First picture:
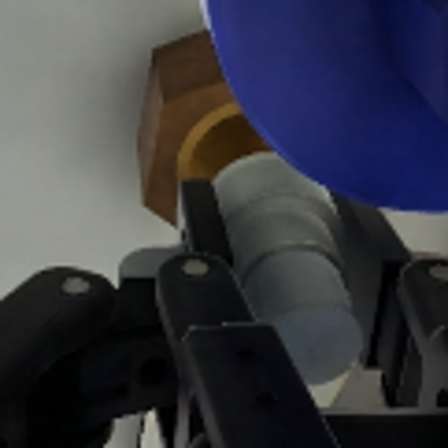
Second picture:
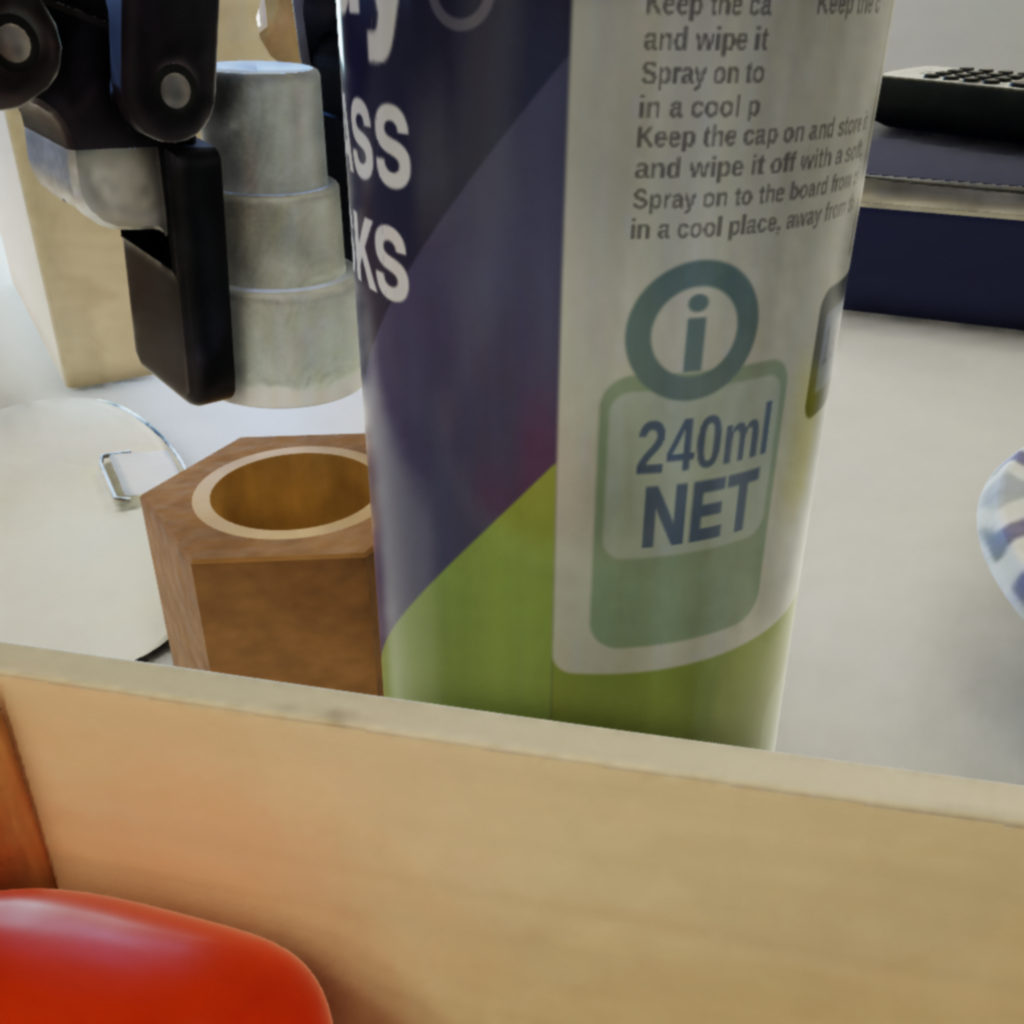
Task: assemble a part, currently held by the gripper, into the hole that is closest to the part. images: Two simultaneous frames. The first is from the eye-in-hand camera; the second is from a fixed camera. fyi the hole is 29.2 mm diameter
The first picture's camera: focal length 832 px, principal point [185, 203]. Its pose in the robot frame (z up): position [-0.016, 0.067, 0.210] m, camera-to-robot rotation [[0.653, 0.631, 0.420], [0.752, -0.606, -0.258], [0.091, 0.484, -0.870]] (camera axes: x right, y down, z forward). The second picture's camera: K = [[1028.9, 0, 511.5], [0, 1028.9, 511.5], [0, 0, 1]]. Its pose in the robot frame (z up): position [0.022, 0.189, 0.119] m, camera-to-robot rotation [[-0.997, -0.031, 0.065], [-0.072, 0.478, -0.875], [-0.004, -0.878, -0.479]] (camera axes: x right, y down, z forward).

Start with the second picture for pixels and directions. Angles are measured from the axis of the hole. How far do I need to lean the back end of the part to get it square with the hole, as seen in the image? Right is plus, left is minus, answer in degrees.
-2.4°
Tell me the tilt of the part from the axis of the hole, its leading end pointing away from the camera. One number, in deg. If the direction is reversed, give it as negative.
+1.3
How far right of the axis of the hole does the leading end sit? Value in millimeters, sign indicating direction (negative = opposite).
+0.4
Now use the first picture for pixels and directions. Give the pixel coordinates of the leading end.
[264, 211]
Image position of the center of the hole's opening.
[249, 169]
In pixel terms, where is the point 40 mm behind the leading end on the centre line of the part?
[300, 319]
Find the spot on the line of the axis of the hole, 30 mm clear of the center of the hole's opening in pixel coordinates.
[273, 235]
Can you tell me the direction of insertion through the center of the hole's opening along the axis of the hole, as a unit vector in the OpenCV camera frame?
[-0.09, -0.48, 0.87]
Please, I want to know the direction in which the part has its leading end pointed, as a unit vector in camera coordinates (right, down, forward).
[-0.07, -0.45, 0.89]
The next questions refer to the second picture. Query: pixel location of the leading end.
[285, 376]
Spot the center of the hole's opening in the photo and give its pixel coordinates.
[295, 488]
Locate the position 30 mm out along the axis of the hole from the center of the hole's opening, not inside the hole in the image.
[276, 322]
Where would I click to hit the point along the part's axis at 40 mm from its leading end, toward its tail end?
[267, 118]
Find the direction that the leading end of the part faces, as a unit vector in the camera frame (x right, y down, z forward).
[-0.04, 0.87, 0.49]
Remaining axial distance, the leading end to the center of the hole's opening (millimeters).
20.8 mm
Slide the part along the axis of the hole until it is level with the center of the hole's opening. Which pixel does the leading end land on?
[298, 489]
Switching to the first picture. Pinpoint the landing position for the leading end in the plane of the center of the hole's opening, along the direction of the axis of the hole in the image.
[249, 167]
